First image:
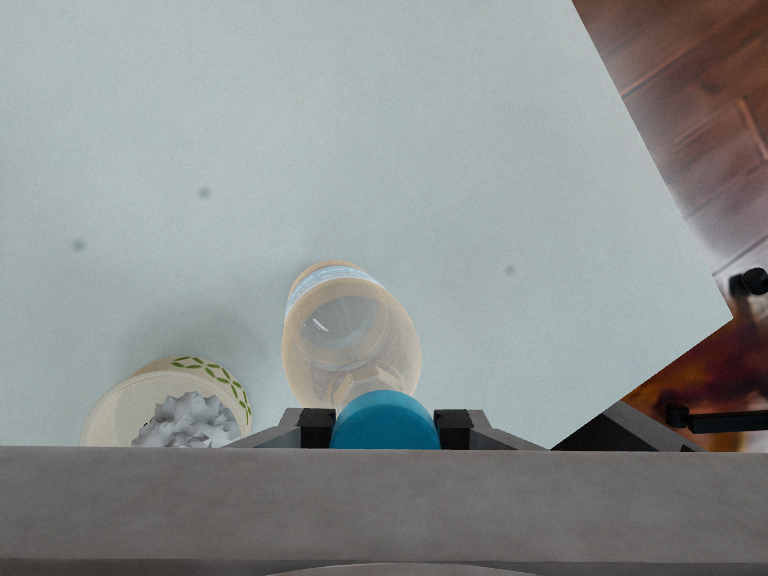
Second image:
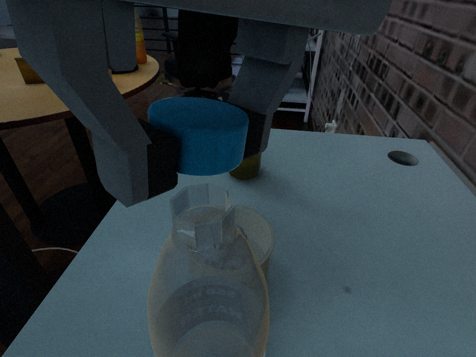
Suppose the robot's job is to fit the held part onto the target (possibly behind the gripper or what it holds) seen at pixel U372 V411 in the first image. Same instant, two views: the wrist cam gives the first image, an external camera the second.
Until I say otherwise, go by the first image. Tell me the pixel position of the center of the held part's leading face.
[384, 438]

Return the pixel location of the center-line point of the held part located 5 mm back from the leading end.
[384, 445]

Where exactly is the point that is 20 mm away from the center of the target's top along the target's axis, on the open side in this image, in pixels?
[381, 435]

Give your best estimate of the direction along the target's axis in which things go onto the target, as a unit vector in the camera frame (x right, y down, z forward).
[-0.15, -0.14, 0.98]

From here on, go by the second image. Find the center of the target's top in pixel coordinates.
[202, 202]

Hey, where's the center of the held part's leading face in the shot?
[197, 153]

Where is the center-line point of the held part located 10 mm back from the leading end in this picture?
[199, 125]

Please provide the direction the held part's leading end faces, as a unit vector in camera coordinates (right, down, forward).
[-0.13, 0.85, 0.51]

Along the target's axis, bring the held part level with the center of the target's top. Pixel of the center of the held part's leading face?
[201, 203]

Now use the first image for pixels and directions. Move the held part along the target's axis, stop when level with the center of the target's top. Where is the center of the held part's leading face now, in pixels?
[374, 411]

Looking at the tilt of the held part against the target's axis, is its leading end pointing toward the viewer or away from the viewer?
Away

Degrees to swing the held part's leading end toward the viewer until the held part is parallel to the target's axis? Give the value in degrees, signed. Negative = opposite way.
4
